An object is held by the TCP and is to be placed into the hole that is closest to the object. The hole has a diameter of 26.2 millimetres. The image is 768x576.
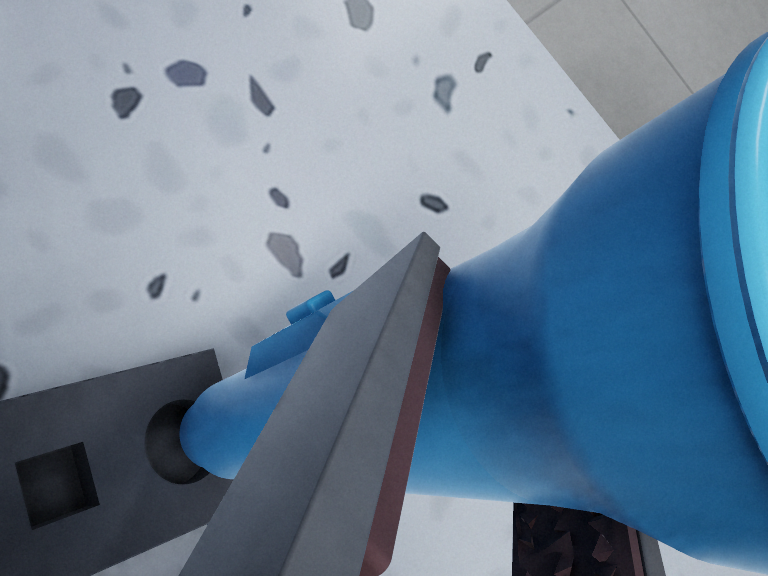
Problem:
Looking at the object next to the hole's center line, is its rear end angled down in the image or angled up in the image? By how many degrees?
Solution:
0°
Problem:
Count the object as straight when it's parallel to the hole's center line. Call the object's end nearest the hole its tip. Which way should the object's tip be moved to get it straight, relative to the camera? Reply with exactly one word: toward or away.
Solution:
toward
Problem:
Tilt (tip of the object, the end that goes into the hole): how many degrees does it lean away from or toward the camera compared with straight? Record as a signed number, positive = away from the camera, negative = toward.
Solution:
12°
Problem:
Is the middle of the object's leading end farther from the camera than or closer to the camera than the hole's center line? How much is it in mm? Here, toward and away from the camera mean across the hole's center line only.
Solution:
Farther, 9.0 mm
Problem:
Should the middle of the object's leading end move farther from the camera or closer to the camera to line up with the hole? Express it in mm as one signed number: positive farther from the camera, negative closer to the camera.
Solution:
-9.0
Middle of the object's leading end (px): [214, 432]
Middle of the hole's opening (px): [184, 441]
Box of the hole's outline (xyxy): [144, 399, 222, 484]
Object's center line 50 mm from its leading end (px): [270, 421]
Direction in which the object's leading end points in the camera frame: [-0.49, 0.23, 0.84]
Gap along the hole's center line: 2.8 mm
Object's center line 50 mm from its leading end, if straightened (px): [304, 412]
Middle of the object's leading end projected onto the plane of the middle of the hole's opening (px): [210, 433]
